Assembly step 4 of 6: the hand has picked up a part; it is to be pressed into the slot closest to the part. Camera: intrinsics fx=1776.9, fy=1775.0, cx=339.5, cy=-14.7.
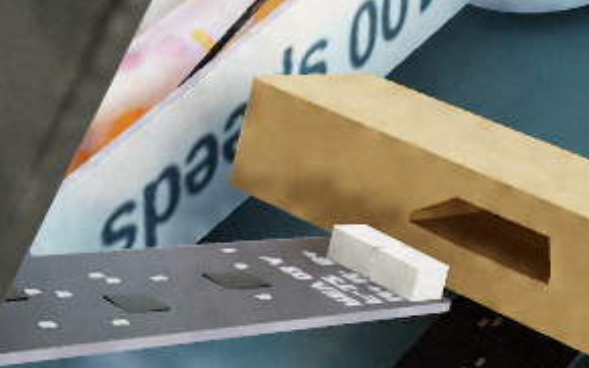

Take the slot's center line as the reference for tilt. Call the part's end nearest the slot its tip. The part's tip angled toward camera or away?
toward
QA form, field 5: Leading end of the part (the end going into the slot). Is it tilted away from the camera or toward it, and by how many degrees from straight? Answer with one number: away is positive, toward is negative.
-4°
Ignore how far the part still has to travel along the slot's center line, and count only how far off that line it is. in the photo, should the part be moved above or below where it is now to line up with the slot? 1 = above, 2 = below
1
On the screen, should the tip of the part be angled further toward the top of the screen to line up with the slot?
Yes
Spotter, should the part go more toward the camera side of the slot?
Yes
